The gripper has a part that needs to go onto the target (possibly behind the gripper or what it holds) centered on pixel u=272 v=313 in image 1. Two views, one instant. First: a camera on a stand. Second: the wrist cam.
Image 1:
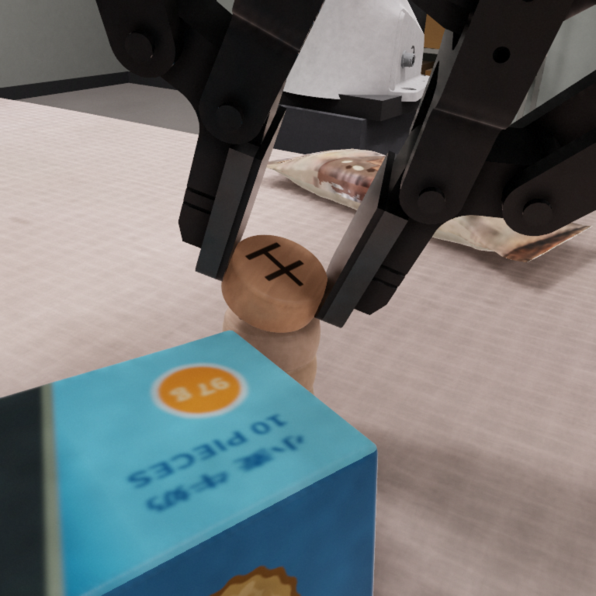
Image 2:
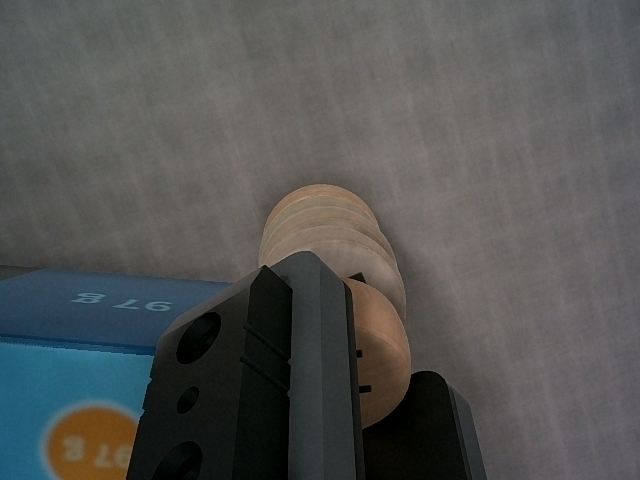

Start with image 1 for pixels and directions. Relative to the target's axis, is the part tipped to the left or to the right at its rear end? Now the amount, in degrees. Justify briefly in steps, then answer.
Leading end at [268, 297]
10 mm back along its center line: [280, 268]
If it were straight, that would be at [269, 260]
The difference has a component of 11.3 px to the right
At about 4.18 px/mm, that's 11.3 / 4.18 = 2.7 mm
Its rear end leans asin(2.7 / 10) = 16° that way, so its leading end points to the left
Final answer: Right, 16 degrees

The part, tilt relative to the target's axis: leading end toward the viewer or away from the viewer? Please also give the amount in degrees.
Away, 17 degrees

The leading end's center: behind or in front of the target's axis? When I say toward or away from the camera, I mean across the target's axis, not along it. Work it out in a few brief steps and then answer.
Image 1: leading end at [268, 297], target at [272, 313]
Image 2: leading end at [319, 332], target at [331, 314]
Let g be the gap along the axis, d the offset away from image 1's camera, and s the offset to the right in image 1
s ≈ -1.2 mm
In image 1 it looks 4.0 mm out along the axis: 0.88 g + 0.47 d = 4.0
In image 2 it looks -2.4 mm across the axis (right is positive): 0.8 d + 0.6 s = -2.4
Solving: g = 5.7 mm, d = -2.1 mm
Final answer: In front
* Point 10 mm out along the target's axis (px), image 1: [273, 278]
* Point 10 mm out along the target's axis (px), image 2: [336, 340]
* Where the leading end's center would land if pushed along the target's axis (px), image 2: [317, 318]
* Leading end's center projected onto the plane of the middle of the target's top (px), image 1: [267, 317]
